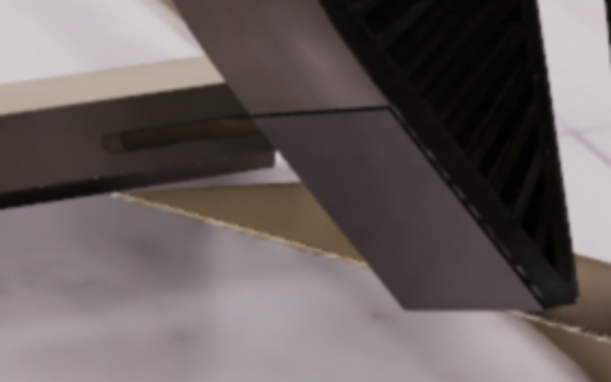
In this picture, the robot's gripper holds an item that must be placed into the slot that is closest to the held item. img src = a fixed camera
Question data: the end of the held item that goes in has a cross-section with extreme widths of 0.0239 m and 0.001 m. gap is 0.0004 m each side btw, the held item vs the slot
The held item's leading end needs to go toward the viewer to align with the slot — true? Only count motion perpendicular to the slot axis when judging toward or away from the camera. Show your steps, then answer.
Leading end at x=209, y=189, slot at x=223, y=127
Gap along the axis ≈ 4.4 mm
Pushed straight in, it lands at x=188, y=189
Its miss has a component of 32.9 px toward the viewer
Scale that way ≈ 8.29 px/mm
Offset = 32.9 / 8.29 = 4.0 mm
Answer: no
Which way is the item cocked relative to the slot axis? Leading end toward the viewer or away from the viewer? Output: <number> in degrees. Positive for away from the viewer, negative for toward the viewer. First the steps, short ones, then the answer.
If it were straight, the item would be seen about 30° from end-on
It's seen about 33° from end-on
Its tail end leans 33 - 30 = 3° away from the viewer, so its leading end points toward the viewer
Answer: -3
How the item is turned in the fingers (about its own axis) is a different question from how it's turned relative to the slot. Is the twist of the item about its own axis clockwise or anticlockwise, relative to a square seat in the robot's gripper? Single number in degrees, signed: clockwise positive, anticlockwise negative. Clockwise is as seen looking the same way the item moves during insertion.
5
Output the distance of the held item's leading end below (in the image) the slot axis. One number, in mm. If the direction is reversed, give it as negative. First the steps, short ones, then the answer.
Leading end at x=209, y=189, slot at x=223, y=127
Gap along the axis ≈ 4.4 mm
Pushed straight in, it lands at x=188, y=189
Its miss has a component of 62.9 px toward the bottom of the picture
Scale that way ≈ 9.54 px/mm
Offset = 62.9 / 9.54 = 6.6 mm
Answer: 6.6
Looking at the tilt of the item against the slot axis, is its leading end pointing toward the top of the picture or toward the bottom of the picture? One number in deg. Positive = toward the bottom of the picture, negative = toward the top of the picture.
-7
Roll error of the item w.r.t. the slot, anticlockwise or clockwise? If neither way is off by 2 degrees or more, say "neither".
clockwise
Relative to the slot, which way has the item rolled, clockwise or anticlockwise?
clockwise
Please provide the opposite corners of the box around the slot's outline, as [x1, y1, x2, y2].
[120, 103, 325, 151]
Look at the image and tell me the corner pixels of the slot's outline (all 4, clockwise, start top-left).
x=120, y=133, x=323, y=103, x=325, y=121, x=122, y=151
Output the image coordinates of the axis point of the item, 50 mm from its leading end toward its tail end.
x=483, y=269
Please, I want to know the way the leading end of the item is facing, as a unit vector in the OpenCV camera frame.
[-0.52, -0.15, 0.84]
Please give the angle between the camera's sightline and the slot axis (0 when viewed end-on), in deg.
30 degrees
